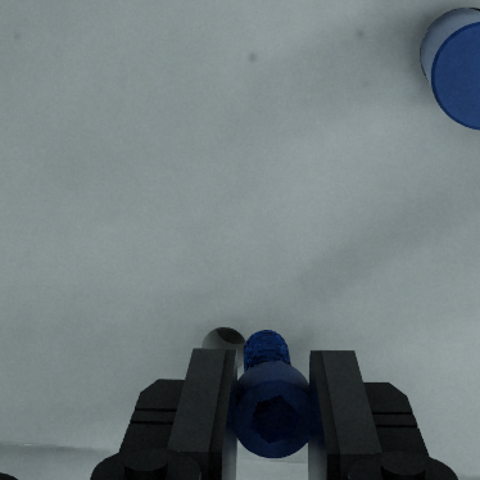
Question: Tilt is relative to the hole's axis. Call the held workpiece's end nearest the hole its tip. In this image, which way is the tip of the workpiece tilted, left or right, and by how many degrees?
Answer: Left, 9 degrees
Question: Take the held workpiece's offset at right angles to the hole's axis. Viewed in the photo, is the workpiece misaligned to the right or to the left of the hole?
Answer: Right
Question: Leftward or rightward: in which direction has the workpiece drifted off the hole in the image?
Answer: Rightward
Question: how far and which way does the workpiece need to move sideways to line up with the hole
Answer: 7 mm left
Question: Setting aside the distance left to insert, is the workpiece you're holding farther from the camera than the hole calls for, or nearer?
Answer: Nearer
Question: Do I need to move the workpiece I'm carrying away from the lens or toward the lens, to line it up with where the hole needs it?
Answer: I need to move it away from the lens.
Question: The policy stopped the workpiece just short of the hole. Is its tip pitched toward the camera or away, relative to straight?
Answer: Its tip is pitched away from the camera.
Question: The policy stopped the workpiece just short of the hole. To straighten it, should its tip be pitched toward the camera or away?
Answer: Its tip should be pitched toward the camera.
